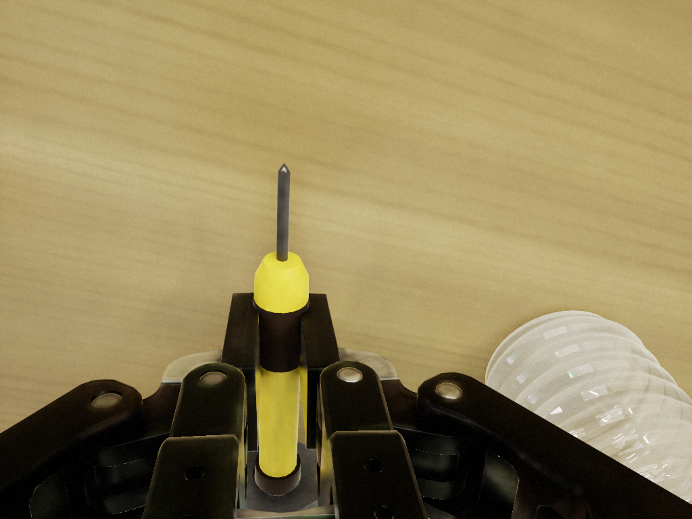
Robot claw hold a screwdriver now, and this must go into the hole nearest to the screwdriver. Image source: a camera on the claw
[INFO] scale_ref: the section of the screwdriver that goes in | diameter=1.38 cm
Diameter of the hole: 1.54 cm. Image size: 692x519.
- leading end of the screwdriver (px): (277, 482)
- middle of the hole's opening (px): (277, 473)
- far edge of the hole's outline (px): (277, 454)
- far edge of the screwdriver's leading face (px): (278, 466)
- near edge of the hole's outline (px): (276, 494)
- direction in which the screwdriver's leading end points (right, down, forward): [-0.07, 0.86, 0.51]
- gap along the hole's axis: 0.21 cm
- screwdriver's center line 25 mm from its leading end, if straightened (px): (279, 423)
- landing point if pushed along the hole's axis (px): (277, 487)
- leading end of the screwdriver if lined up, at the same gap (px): (277, 469)
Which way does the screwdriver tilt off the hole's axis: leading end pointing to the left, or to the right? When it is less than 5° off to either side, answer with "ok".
ok
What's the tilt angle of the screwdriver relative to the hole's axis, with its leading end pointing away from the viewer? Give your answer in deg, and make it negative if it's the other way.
1
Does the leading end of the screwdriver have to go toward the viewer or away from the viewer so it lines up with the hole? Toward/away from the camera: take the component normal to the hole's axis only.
away
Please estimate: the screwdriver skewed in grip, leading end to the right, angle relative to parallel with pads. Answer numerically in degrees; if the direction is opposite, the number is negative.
0
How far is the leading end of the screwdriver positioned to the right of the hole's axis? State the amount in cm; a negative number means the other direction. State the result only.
0.03
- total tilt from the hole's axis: 1°
